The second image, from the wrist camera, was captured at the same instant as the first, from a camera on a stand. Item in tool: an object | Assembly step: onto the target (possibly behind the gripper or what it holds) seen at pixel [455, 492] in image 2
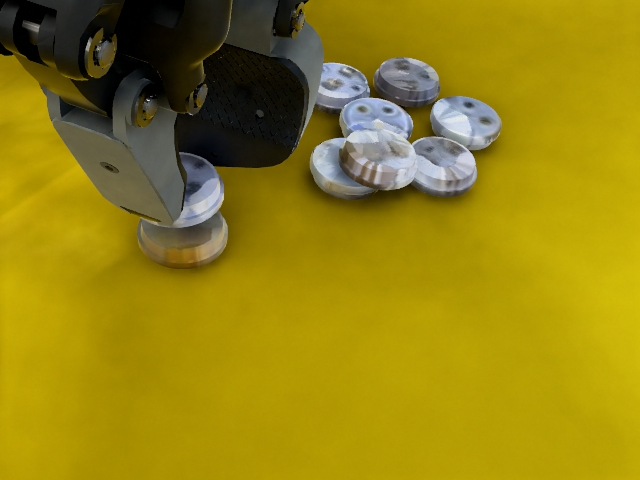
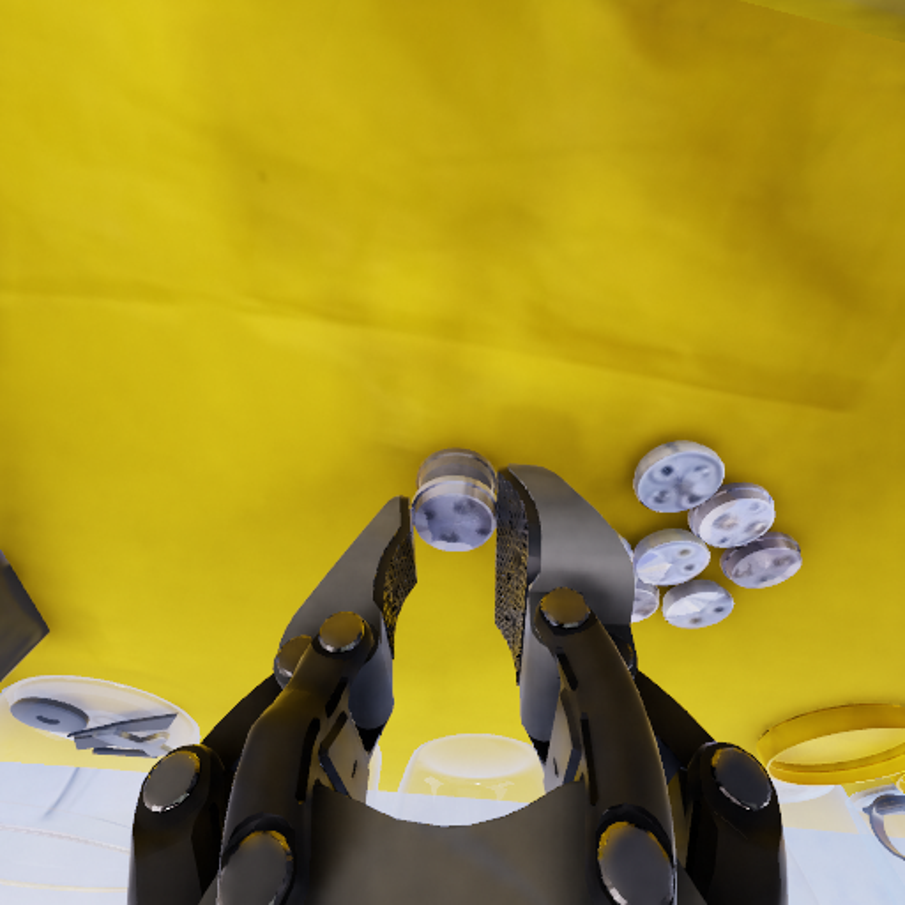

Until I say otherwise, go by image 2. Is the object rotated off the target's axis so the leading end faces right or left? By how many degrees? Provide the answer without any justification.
right, 1°
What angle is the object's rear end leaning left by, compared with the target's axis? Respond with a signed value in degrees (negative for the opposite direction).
1
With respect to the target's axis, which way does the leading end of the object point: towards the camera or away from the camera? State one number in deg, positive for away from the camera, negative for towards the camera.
2
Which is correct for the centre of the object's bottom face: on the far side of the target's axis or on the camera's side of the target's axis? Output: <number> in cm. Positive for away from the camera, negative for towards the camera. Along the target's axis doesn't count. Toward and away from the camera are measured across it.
-0.17
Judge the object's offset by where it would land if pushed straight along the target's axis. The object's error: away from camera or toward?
Toward the camera.
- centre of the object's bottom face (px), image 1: [177, 196]
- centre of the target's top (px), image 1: [182, 221]
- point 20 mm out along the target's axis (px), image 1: [182, 168]
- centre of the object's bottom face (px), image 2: [455, 508]
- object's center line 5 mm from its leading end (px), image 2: [454, 520]
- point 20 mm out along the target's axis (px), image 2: [454, 540]
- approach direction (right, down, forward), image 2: [0.02, -0.61, 0.79]
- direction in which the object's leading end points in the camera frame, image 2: [0.04, -0.58, 0.82]
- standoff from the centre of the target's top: 0.90 cm
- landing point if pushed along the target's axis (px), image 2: [455, 488]
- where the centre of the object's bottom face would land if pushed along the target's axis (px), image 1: [177, 219]
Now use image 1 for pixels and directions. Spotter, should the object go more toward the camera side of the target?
Yes
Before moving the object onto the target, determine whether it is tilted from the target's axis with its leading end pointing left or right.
right
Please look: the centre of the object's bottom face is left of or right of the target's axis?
left
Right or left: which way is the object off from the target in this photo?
It's off to the left.
